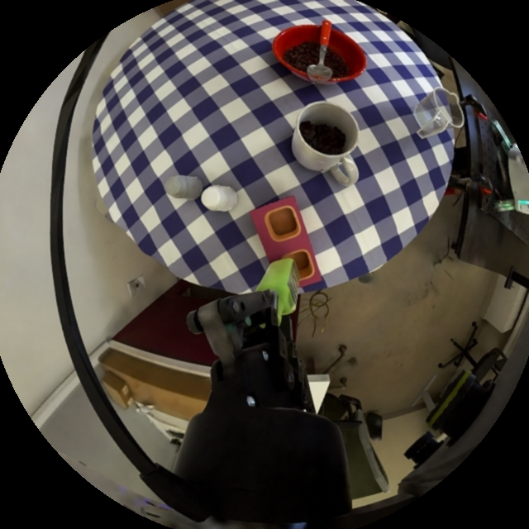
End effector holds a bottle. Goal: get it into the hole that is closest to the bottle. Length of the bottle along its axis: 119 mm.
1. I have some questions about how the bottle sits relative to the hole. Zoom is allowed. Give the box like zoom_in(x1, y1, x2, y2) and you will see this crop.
zoom_in(240, 220, 350, 330)
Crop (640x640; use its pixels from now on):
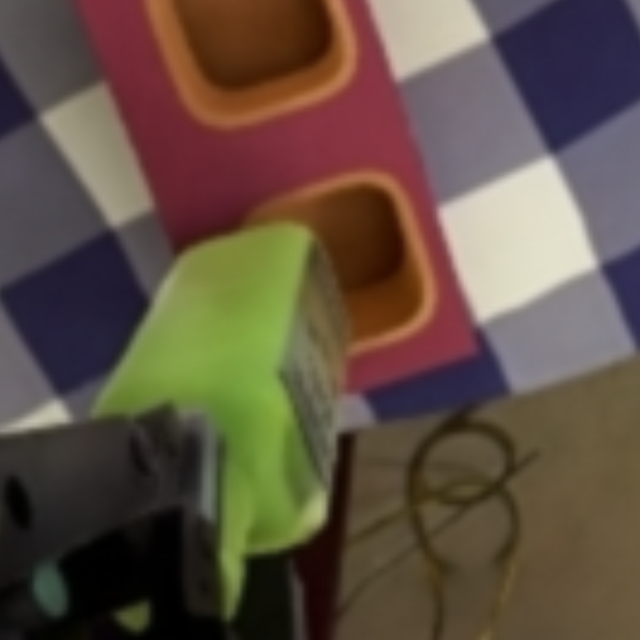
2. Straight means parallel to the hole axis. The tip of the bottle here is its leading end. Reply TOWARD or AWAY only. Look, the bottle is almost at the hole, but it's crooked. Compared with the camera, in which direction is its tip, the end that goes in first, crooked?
TOWARD
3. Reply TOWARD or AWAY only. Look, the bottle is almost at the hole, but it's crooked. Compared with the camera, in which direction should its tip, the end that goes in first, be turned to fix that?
AWAY
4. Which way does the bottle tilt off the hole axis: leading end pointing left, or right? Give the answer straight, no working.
Right
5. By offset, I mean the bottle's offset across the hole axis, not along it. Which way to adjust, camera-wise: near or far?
Near.
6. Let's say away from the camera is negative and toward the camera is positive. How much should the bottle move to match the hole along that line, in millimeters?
+2 mm
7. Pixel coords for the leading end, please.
(263, 302)
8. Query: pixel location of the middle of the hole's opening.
(339, 269)
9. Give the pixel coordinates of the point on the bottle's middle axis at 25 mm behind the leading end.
(249, 347)
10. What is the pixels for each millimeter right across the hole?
3.9
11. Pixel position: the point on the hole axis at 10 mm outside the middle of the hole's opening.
(342, 282)
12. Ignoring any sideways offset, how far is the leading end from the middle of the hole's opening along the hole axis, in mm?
Hard to tell at this size: roughly 0 to 18 mm. A closer look would settle it.
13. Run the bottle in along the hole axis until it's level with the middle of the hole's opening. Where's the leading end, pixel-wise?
(263, 288)
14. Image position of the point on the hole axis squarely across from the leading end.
(342, 284)
